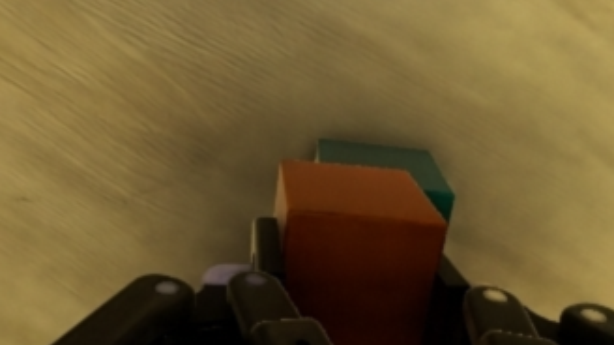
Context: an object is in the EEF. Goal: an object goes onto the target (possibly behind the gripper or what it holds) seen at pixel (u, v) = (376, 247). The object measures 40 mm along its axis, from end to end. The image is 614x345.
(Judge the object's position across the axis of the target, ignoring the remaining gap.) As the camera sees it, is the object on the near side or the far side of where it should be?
the near side
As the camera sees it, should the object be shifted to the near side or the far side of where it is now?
the far side
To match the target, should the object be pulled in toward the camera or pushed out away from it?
Pushed out
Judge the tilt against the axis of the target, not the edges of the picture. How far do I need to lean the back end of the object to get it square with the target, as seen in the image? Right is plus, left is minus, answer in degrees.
-5°
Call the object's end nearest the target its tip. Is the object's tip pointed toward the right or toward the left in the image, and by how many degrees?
Toward the left, 5°
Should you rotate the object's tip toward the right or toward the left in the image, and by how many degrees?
Toward the right, 5°
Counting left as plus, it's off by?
12.3 mm
